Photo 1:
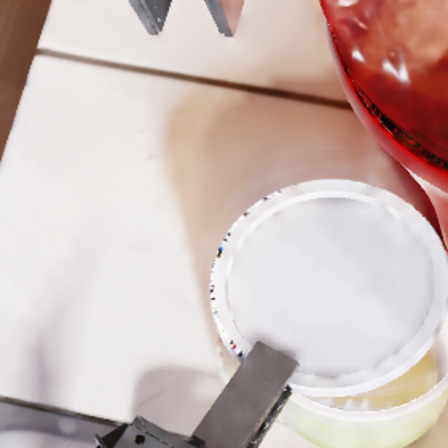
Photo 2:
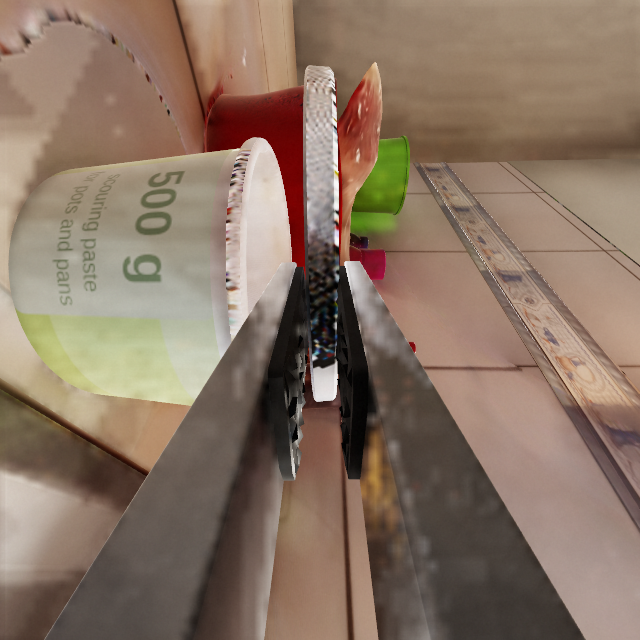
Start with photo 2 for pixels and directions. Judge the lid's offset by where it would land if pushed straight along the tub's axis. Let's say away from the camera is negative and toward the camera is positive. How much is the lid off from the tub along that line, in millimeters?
+7.0 mm
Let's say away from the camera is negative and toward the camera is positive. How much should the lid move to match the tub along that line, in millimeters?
-7.0 mm
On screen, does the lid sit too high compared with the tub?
Yes
